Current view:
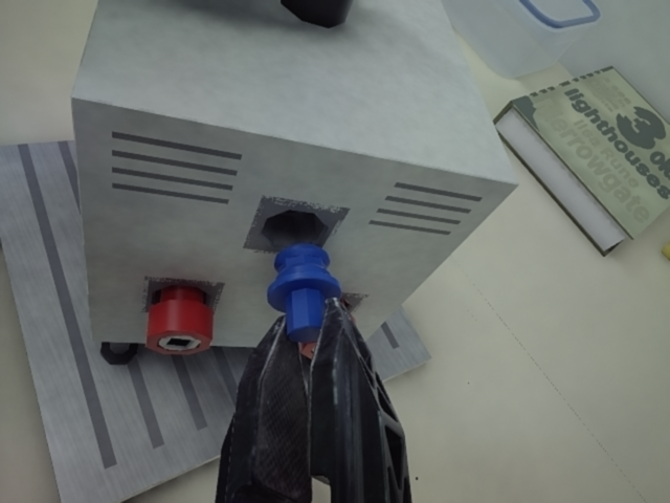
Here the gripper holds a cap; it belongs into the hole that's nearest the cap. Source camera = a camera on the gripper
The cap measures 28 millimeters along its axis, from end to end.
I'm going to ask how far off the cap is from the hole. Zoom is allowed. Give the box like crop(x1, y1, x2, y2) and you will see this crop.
crop(170, 150, 360, 340)
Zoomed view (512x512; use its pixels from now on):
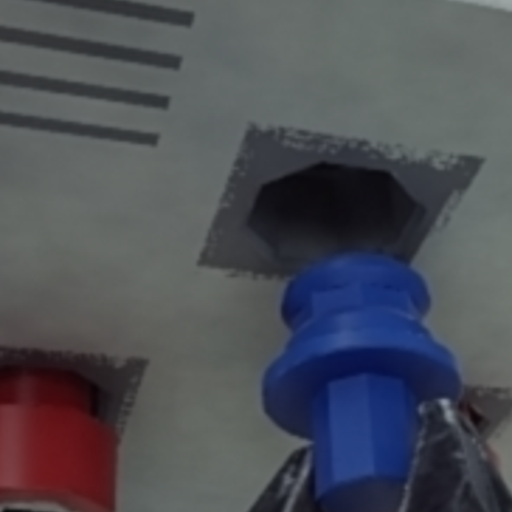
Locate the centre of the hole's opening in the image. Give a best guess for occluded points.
[331, 219]
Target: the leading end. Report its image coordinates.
[354, 287]
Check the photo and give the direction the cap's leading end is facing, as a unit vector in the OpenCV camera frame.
[-0.10, -0.82, 0.56]
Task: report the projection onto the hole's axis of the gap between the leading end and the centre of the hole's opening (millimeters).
4 mm
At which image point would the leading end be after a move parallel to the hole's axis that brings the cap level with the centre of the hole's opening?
[352, 260]
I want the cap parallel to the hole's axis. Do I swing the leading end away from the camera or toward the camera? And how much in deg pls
Toward, 1 degree
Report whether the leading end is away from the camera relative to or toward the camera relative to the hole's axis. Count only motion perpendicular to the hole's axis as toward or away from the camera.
Away
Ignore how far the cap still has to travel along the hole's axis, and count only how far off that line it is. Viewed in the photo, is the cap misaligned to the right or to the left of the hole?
Right
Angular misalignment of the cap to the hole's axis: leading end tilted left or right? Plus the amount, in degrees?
Right, 1 degree
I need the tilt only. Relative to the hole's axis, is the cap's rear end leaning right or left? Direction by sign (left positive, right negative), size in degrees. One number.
1
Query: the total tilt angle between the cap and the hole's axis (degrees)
1 degree
